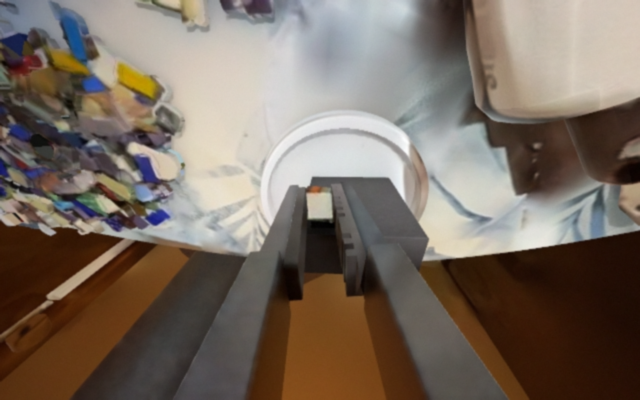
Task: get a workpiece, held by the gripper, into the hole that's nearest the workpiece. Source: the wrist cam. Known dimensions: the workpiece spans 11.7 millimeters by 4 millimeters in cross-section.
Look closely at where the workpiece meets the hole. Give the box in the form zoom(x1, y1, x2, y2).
zoom(280, 160, 380, 260)
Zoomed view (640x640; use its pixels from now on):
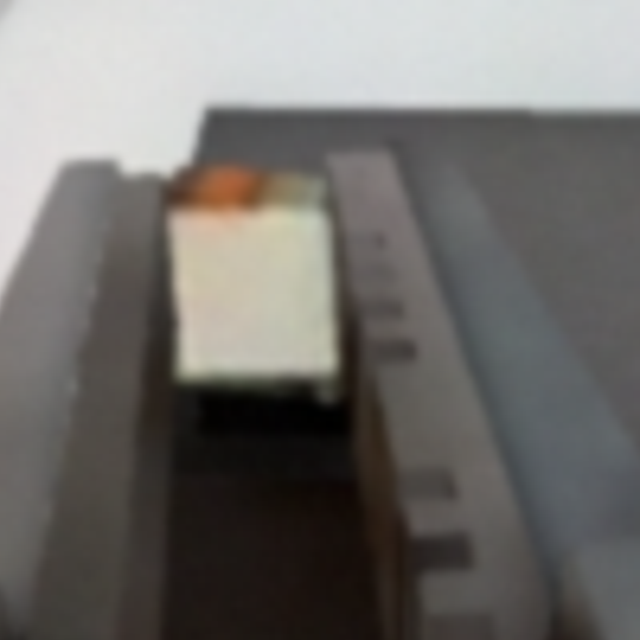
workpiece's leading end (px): (261, 374)
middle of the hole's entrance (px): (285, 414)
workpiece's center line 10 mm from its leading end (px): (260, 244)
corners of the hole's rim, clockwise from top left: (200, 392), (375, 397), (376, 437), (192, 432)
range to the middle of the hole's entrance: 8.8 cm
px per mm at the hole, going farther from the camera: 8.4
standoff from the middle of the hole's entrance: 3.7 mm
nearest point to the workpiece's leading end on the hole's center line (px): (285, 370)
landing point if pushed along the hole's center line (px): (261, 418)

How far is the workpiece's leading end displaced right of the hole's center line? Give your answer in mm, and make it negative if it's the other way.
-1.7

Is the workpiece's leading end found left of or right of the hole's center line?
left

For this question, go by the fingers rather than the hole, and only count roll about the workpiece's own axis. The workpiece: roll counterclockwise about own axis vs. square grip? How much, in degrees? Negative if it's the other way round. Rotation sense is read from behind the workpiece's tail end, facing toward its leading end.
-16

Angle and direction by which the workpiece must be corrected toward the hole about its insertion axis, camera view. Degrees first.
10° counterclockwise

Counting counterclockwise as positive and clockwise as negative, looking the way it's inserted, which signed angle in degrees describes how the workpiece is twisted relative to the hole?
-10°

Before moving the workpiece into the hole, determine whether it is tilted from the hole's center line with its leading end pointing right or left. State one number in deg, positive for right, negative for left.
0

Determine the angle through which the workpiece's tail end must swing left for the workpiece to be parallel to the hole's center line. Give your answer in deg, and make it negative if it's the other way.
0

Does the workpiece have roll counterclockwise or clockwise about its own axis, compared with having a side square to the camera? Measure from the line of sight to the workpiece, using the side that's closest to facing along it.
clockwise

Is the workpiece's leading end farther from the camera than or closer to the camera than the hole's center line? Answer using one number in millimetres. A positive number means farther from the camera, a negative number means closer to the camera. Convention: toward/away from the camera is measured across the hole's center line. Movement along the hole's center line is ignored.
-0.5

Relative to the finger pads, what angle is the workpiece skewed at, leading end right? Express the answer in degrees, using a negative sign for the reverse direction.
-3
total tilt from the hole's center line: 1 degree
